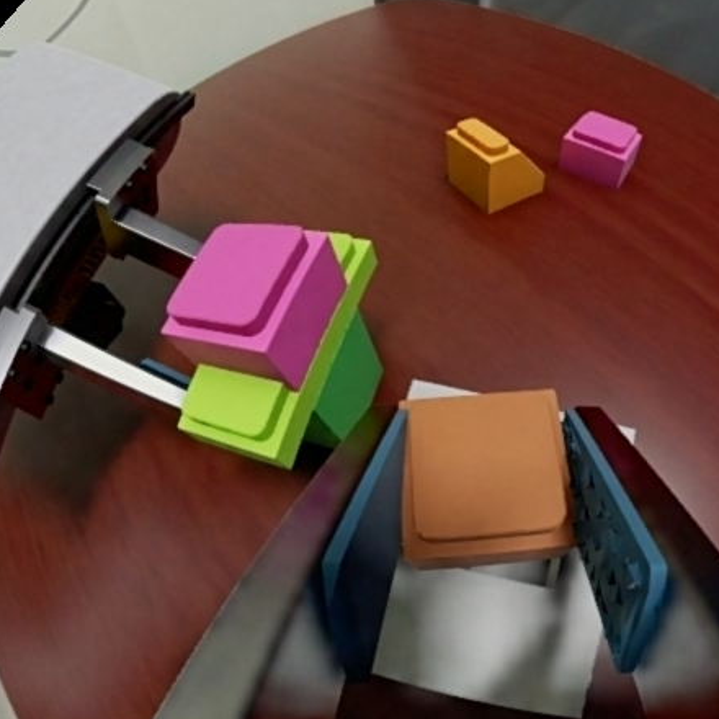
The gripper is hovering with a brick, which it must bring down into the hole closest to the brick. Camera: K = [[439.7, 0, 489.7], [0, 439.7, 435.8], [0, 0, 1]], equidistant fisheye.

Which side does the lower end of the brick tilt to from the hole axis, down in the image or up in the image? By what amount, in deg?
Down, 4 degrees
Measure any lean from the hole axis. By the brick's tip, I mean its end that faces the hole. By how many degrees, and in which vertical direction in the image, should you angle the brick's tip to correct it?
4° up
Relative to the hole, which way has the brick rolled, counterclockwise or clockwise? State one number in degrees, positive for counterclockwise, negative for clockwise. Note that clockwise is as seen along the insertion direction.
+19
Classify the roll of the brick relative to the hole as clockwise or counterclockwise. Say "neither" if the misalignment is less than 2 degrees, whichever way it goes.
Counterclockwise
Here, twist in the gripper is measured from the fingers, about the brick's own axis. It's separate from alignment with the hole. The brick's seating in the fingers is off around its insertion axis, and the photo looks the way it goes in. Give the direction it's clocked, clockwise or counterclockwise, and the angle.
counterclockwise, 5°
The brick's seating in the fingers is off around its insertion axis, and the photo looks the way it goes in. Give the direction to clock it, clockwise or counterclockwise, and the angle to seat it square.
clockwise, 5°
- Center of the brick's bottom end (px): [483, 496]
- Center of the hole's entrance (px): [496, 499]
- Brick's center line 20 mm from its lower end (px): [484, 467]
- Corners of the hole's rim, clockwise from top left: [442, 414], [581, 446], [554, 589], [403, 554]
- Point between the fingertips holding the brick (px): [485, 448]
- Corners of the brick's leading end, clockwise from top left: [411, 437], [542, 427], [561, 557], [417, 570]
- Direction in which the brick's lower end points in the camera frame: [-0.03, 0.39, 0.92]
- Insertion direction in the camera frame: [-0.02, 0.33, 0.94]
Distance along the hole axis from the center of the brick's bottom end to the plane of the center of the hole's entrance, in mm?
Unclear when looking along the axis: probably 0 to 5 mm. A side view would help.
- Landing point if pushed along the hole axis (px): [483, 497]
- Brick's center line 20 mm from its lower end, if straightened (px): [484, 474]
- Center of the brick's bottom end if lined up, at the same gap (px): [496, 497]
